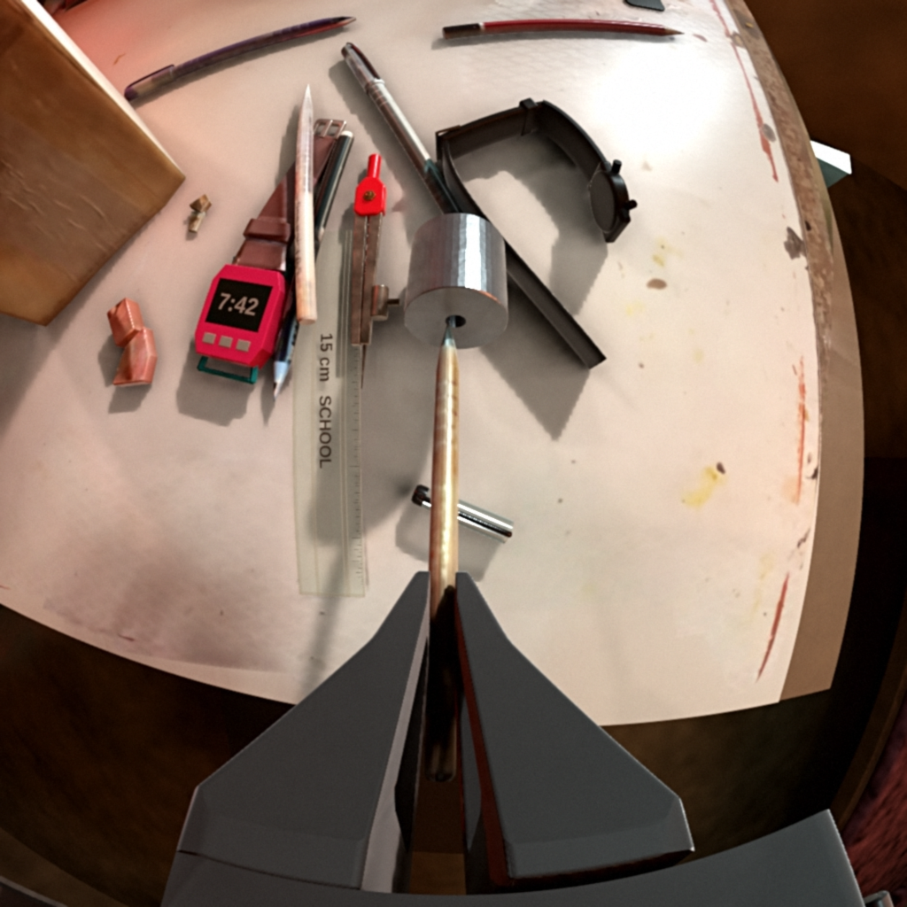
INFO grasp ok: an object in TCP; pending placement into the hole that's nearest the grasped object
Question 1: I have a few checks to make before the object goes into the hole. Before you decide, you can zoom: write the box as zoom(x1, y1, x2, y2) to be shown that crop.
zoom(390, 290, 510, 410)
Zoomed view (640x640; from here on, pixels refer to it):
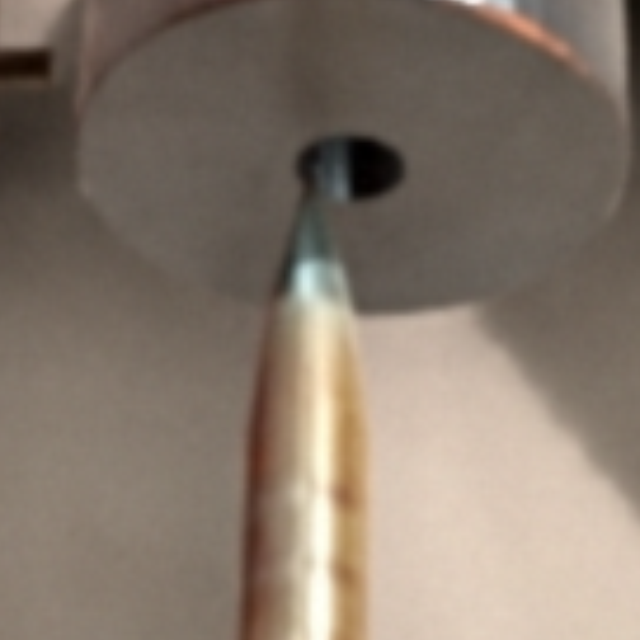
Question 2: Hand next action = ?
Tilt the object's back end 8° away from the viewer, pivoting on its leading end. Shift the object 2.4 mm to the right and 0.8 mm away from the viewer. Then guide it straight in.
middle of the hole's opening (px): (350, 168)
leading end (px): (312, 183)
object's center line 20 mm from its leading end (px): (305, 423)
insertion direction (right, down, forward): [0.03, -0.94, 0.35]
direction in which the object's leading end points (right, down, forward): [0.01, -0.88, 0.48]
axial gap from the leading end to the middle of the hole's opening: 2.0 mm
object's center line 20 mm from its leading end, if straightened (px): (301, 450)
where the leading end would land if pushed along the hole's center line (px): (314, 159)
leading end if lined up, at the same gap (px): (349, 192)
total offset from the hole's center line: 2.5 mm
